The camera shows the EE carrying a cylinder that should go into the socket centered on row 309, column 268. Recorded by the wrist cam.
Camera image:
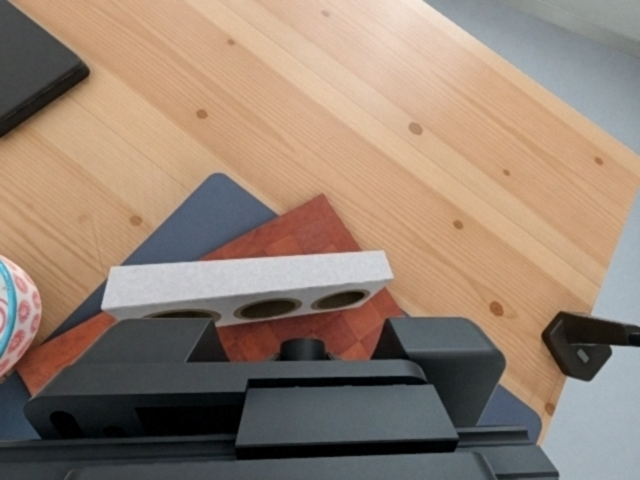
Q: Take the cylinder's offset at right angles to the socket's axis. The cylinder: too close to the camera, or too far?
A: Too far

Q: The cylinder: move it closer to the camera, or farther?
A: Closer

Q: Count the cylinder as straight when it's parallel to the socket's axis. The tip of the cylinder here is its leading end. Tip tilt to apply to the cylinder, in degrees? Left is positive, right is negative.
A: +10°

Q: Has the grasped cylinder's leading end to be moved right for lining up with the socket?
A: No

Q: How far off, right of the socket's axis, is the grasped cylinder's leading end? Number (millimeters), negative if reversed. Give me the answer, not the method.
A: 18

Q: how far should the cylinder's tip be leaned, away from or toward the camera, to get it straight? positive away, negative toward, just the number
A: -8°

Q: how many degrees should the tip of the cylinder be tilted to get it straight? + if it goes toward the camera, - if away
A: +8°
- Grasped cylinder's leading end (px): [303, 344]
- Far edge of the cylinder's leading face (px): [302, 351]
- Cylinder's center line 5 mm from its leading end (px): [303, 353]
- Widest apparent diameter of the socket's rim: 56 px
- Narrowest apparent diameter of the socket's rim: 15 px
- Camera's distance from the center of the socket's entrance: 16.5 cm
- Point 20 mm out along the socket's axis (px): [272, 343]
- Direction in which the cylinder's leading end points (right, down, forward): [-0.03, -0.78, 0.63]
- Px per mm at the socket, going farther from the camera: 0.5
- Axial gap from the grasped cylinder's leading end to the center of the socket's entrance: 23 mm
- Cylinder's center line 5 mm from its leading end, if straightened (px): [304, 353]
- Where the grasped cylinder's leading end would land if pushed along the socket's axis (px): [297, 308]
